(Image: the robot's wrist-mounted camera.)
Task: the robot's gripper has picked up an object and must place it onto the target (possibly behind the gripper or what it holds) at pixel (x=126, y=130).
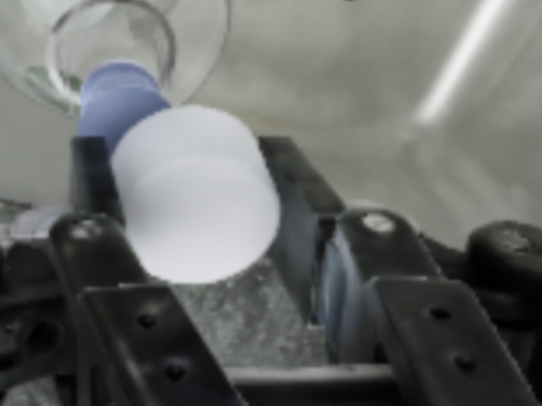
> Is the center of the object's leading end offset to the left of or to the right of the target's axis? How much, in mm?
right, 9.6 mm

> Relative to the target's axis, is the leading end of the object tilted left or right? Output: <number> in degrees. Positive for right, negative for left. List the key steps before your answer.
Leading end at x=184, y=169
10 mm back along its center line: x=193, y=200
If it were straight, that would be at x=193, y=199
The difference has a component of 0.0 px right
At about 5.04 px/mm, that's 0.0 / 5.04 = 0.0 mm
Its back end leans asin(0.0 / 10) = 0° that way
So: 0

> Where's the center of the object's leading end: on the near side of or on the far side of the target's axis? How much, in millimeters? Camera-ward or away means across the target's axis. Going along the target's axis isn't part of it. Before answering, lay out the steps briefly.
Leading end at x=184, y=169, target at x=126, y=130
Gap along the axis ≈ 1.7 mm
Pushed straight on, it lands at x=183, y=165
Its miss has a component of 46.9 px to the far side
Scale that way ≈ 3.93 px/mm
Offset = 46.9 / 3.93 = 11.9 mm
So: far side, 11.9 mm

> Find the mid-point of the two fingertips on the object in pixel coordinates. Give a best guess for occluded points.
x=183, y=176

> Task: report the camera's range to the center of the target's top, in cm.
16.5 cm

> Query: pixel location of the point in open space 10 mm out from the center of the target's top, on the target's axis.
x=132, y=158
